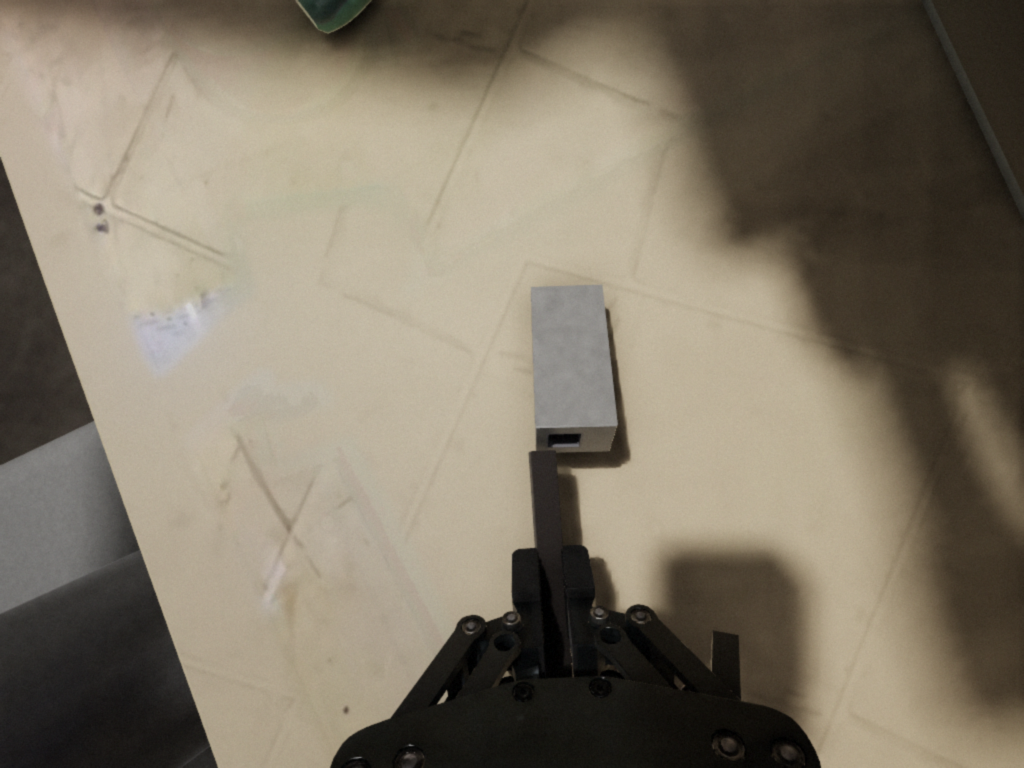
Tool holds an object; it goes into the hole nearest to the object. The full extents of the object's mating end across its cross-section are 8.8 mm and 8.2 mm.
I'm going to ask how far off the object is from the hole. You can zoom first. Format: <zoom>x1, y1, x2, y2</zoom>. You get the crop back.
<zoom>470, 420, 610, 560</zoom>
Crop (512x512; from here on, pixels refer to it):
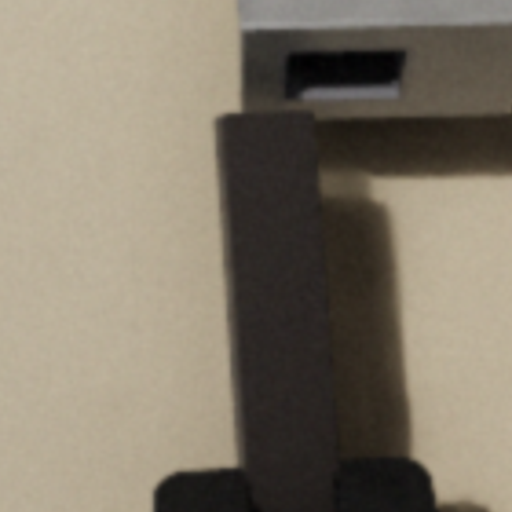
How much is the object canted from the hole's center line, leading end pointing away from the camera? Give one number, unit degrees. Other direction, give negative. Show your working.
If it were straight, the object would be seen about 68° from end-on
It's seen about 89° from end-on
Its rear end leans 89 - 68 = 21° away from the camera, so its leading end points toward the camera
Answer: -21
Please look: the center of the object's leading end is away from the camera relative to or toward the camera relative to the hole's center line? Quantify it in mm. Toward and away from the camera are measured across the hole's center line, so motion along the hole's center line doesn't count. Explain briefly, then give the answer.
Leading end at [262, 112], hole at [344, 76]
Gap along the axis ≈ 2.7 mm
Pushed straight in, it lands at [261, 82]
Its miss has a component of 2.9 px away from the camera
Scale that way ≈ 4.53 px/mm
Offset = 2.9 / 4.53 = 0.6 mm
Answer: Away, 0.6 mm
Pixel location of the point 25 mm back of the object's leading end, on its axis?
[279, 415]
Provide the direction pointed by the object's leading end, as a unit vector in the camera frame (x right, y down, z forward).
[-0.05, -0.99, 0.13]
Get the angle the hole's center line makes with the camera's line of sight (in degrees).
67°
